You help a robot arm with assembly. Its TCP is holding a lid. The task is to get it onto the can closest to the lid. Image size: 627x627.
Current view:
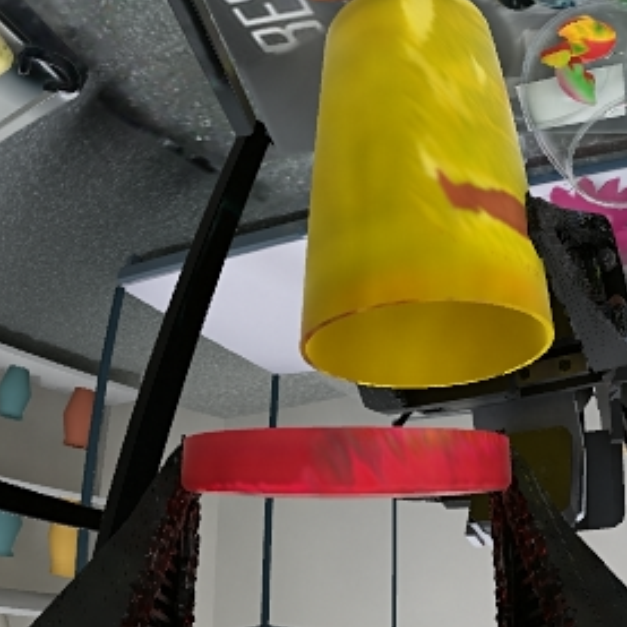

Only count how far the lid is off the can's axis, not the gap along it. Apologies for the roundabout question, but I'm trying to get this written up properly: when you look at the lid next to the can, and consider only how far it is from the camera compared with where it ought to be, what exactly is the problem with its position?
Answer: It's too close to the camera

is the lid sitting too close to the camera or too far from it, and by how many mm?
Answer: too close to the camera, 17.1 mm

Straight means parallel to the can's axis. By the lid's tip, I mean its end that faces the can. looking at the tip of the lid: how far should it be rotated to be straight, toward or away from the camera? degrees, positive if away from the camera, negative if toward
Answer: +3°

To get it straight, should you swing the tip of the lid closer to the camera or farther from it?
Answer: farther

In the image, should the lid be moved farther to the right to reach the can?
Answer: Yes

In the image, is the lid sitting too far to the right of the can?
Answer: No
